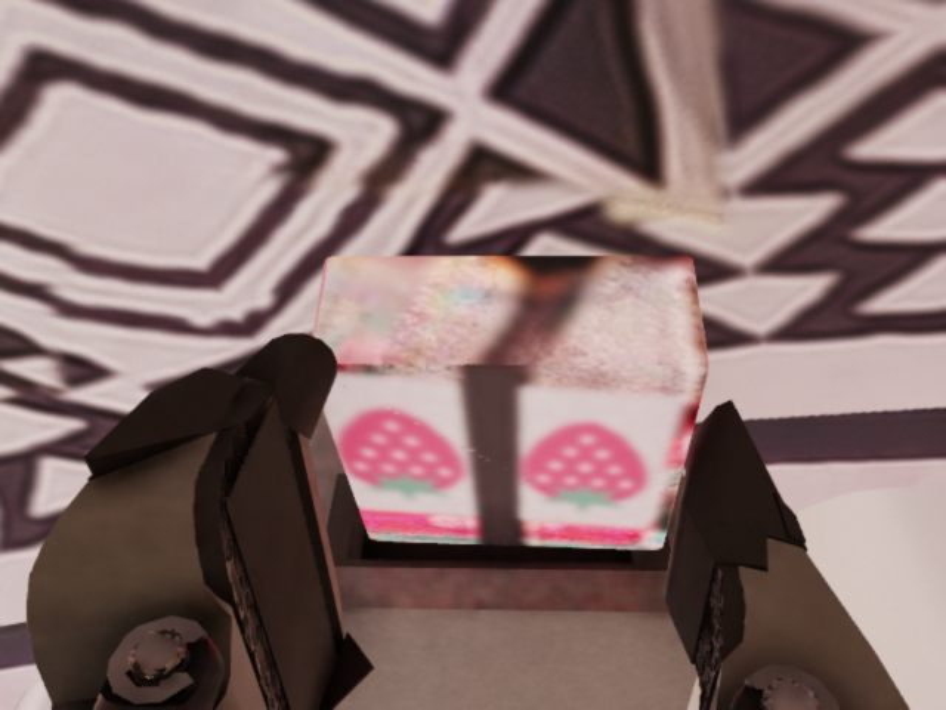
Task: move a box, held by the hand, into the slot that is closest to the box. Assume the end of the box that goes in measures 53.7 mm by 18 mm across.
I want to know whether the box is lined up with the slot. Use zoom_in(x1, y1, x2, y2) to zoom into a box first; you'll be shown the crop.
zoom_in(170, 90, 760, 680)
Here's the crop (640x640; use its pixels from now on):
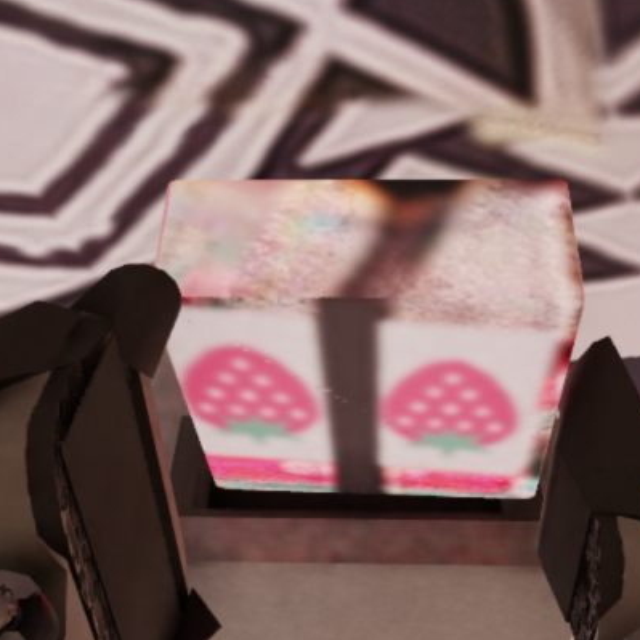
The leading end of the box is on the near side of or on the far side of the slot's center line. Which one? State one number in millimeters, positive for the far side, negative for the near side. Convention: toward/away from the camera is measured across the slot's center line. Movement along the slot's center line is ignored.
-0.2
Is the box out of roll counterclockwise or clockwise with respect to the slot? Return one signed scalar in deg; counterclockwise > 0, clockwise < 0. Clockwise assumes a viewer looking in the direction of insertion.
0
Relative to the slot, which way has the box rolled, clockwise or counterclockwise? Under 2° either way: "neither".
neither
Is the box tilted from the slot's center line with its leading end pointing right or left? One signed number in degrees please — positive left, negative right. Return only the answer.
2
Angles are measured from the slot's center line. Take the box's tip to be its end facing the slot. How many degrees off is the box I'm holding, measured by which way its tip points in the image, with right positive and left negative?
-2°
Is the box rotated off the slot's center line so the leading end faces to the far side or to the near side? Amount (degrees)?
15° to the far side
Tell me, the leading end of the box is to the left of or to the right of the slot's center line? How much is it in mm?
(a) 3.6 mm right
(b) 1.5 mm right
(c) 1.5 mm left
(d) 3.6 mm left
a
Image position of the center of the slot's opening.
(353,465)
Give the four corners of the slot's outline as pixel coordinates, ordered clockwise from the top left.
(205,422), (503,425), (517,512), (191,508)
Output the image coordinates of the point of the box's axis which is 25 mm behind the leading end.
(383,374)
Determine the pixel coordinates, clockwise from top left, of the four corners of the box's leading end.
(225,394), (524,404), (534,500), (215,490)
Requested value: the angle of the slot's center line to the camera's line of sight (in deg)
39
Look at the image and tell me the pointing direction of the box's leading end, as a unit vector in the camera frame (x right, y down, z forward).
[-0.01, 0.57, 0.82]
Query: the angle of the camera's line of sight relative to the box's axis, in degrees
25
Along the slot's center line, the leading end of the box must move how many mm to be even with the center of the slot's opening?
5.6 mm
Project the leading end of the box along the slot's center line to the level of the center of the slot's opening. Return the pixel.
(374,466)
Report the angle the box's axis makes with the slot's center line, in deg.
15
